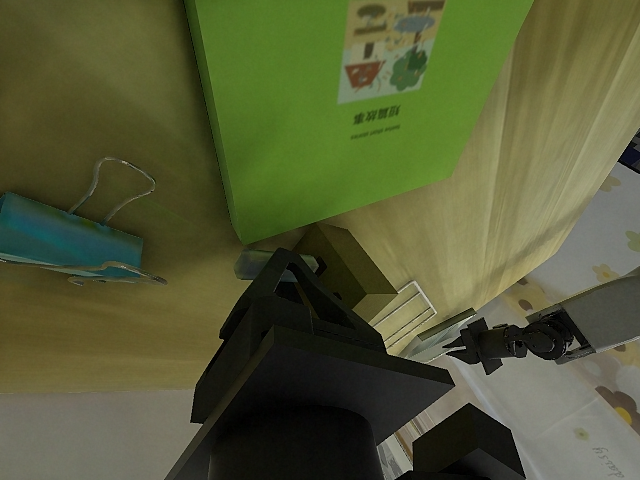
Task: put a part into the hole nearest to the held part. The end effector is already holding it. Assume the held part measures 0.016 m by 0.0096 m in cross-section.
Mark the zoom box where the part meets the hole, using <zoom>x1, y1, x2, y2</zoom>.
<zoom>210, 210, 330, 330</zoom>
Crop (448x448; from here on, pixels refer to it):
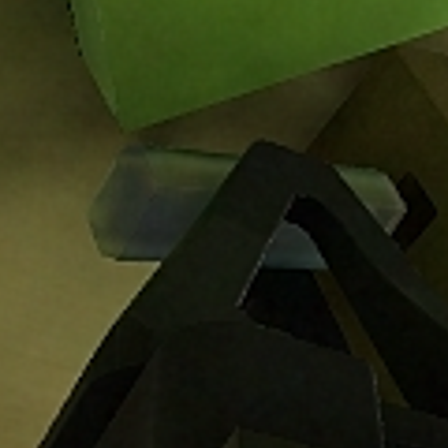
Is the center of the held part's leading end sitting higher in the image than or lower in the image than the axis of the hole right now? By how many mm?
higher, 0.1 mm
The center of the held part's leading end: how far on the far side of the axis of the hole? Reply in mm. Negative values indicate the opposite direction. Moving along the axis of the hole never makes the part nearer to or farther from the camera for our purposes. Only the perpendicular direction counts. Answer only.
1.5
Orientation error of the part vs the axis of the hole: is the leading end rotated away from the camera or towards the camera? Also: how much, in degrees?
towards, 9.6°
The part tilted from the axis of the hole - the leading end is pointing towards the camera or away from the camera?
towards
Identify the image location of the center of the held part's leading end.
[378, 221]
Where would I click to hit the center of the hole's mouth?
[395, 223]
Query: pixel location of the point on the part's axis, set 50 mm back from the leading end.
[112, 201]
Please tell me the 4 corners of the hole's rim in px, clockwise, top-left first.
[409, 168], [439, 213], [381, 278], [354, 233]
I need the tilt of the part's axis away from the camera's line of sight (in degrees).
51.4°
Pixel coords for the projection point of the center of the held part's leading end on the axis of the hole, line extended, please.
[385, 222]
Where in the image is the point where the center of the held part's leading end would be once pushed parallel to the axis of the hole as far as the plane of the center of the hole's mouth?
[389, 222]
